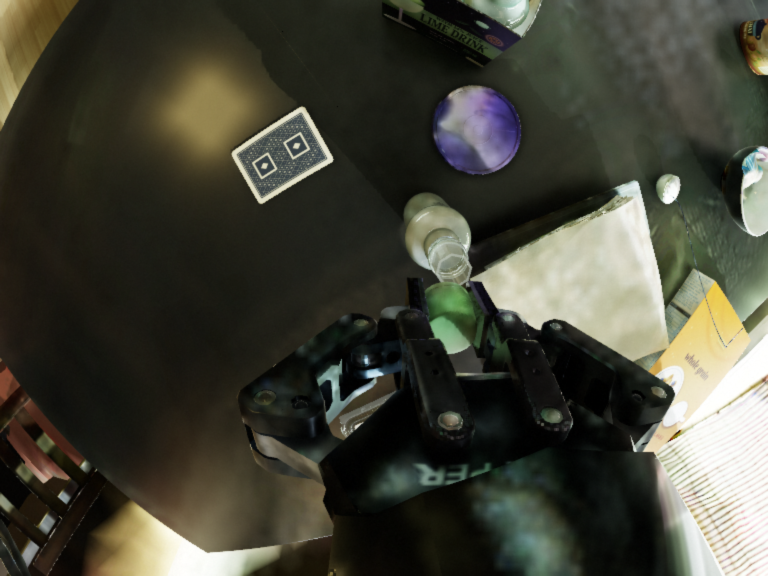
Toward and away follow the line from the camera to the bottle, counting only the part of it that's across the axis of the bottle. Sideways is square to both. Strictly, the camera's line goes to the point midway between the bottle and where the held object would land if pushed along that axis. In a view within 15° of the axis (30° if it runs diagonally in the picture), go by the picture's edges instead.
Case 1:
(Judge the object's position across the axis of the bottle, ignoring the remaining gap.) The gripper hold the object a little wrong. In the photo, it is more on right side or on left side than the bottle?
Left side

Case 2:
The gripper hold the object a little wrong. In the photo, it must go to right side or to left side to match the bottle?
Right side

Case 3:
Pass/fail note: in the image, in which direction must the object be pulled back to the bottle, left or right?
Right

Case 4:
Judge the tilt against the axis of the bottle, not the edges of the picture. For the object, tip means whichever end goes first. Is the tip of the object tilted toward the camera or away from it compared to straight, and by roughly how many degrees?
Toward the camera, 9.7°

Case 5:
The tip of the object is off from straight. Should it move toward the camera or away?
away

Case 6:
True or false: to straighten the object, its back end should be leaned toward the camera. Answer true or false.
true

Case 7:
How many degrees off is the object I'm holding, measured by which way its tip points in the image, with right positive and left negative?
5.2°

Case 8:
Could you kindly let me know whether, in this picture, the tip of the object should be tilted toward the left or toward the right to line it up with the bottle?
The tip should be tilted toward the left.

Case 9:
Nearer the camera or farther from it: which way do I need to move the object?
Nearer the camera.

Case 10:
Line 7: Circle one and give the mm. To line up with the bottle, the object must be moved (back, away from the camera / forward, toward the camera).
Forward, toward the camera, 1.6 mm

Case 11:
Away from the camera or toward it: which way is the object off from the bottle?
away
